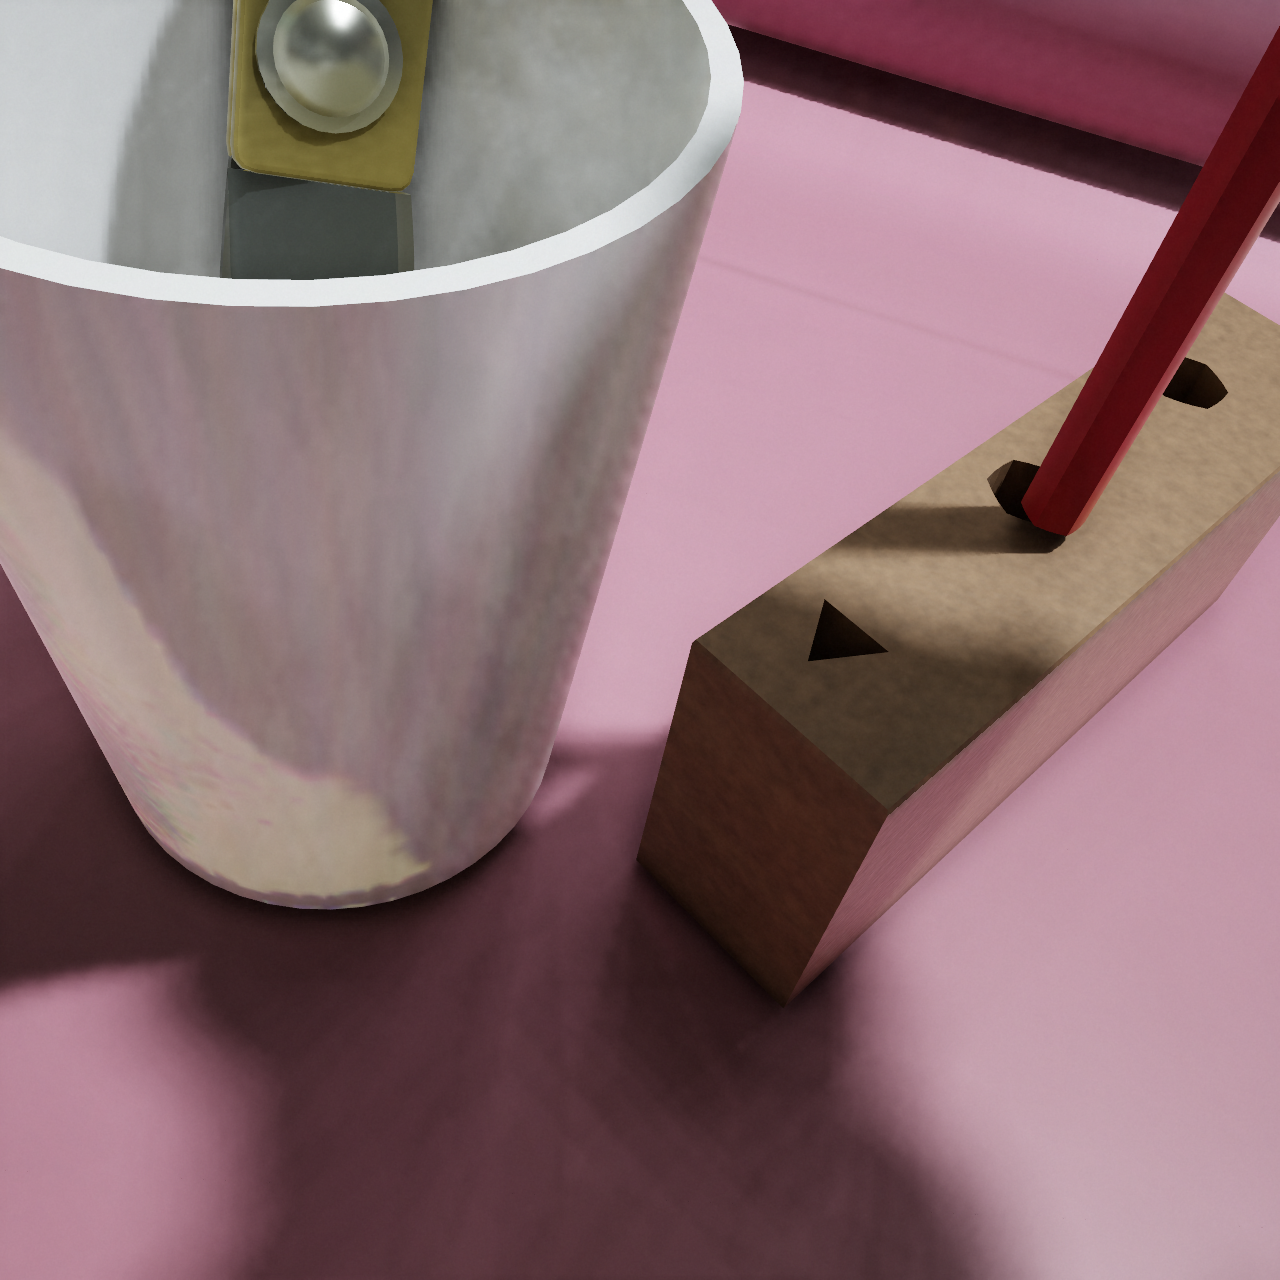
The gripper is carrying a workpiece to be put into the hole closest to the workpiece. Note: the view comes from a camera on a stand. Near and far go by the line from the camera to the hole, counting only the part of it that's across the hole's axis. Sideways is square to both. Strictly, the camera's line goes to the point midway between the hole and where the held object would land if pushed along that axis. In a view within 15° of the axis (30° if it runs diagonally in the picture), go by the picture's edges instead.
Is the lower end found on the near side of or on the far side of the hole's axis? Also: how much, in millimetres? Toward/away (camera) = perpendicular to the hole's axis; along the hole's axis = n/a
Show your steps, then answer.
Lower end at (1052, 512), hole at (1033, 493)
Gap along the axis ≈ 3.3 mm
Pushed straight in, it lands at (1043, 529)
Its miss has a component of 28.9 px to the near side
Scale that way ≈ 4.86 px/mm
Offset = 28.9 / 4.86 = 5.9 mm
Final answer: 5.9 mm to the near side
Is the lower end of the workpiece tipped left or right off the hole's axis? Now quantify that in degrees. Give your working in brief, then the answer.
Lower end at (1052, 512)
50 mm back along its center line: (1253, 163)
If it were straight, that would be at (1241, 162)
The difference has a component of 10.6 px right
At about 10.35 px/mm, that's 10.6 / 10.35 = 1.0 mm
Its top leans asin(1.0 / 50) = 1° that way, so its lower end points left
Final answer: 1 degree left
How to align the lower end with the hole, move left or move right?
Left
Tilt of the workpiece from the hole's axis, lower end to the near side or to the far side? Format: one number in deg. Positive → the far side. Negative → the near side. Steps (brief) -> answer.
Lower end at (1052, 512)
50 mm back along its center line: (1253, 163)
If it were straight, that would be at (1241, 162)
The difference has a component of 3.9 px to the far side
At about 4.62 px/mm, that's 3.9 / 4.62 = 0.8 mm
Its top leans asin(0.8 / 50) = 1° that way, so its lower end points to the near side
Final answer: -1
